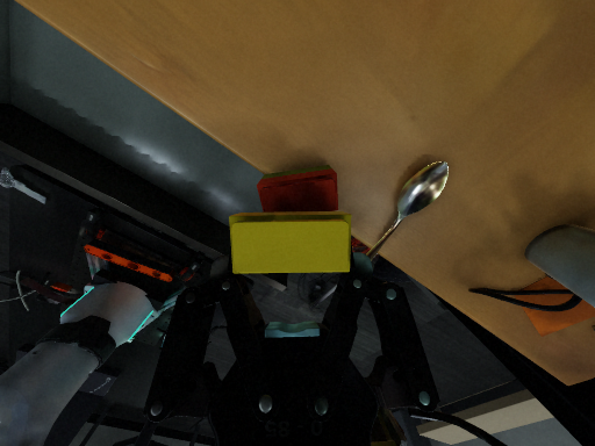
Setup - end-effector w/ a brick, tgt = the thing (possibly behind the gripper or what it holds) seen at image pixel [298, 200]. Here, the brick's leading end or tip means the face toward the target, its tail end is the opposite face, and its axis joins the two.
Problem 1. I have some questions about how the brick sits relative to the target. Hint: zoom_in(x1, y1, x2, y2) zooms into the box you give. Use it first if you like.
zoom_in(230, 160, 380, 310)
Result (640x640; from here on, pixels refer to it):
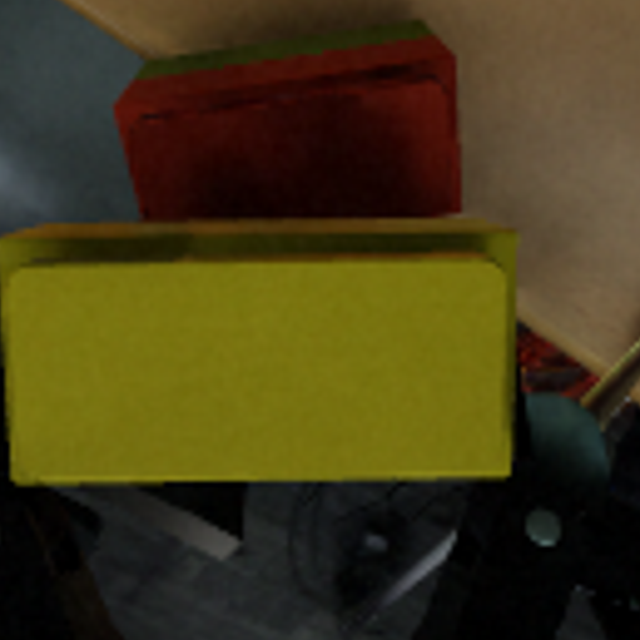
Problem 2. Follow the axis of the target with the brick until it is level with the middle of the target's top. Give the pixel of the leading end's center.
(269, 223)
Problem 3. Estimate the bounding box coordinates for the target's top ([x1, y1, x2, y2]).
[122, 75, 454, 255]
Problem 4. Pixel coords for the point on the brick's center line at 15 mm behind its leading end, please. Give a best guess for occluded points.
(260, 352)
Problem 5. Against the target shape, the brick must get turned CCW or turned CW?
CCW
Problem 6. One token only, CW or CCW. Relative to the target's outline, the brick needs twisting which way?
CCW
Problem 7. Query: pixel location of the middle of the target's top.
(293, 170)
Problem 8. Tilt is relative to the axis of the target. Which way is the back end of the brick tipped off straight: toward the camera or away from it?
The back end is tipped toward the camera.
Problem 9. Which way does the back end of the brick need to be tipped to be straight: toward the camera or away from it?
The back end needs to be tipped away from the camera.
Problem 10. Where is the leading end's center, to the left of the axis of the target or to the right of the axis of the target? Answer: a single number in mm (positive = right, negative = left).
-4
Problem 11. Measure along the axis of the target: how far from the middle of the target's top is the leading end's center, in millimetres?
Can't tell exactly at this size: about 33 to 48 mm. A closer look would help.
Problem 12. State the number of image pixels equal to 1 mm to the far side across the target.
5.1
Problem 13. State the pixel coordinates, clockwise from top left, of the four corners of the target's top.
(122, 123), (448, 75), (454, 215), (155, 255)
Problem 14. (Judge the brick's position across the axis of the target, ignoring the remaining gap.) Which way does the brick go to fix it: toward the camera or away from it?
Toward the camera, 11 mm.
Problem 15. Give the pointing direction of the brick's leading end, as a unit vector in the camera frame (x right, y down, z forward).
[0.00, -0.15, 0.99]
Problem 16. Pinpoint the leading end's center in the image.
(263, 326)
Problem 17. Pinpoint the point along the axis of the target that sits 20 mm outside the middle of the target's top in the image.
(294, 213)
